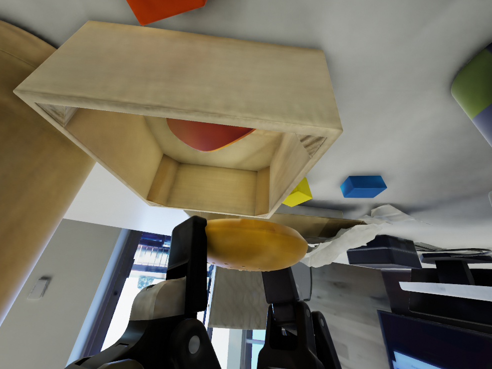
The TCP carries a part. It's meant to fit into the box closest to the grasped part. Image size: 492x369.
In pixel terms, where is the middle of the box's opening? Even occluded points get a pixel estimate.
(202, 185)
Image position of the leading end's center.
(244, 233)
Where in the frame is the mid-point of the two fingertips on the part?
(238, 225)
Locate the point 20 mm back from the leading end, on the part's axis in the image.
(242, 268)
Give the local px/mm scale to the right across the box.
1.4
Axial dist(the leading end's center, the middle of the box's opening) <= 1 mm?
No
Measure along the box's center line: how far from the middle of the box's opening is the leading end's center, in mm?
32 mm
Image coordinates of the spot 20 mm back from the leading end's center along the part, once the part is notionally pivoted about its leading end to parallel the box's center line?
(242, 268)
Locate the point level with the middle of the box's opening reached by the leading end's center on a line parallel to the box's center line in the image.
(247, 188)
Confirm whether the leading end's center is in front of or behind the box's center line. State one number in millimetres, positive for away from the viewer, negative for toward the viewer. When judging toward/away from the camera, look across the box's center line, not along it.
-6
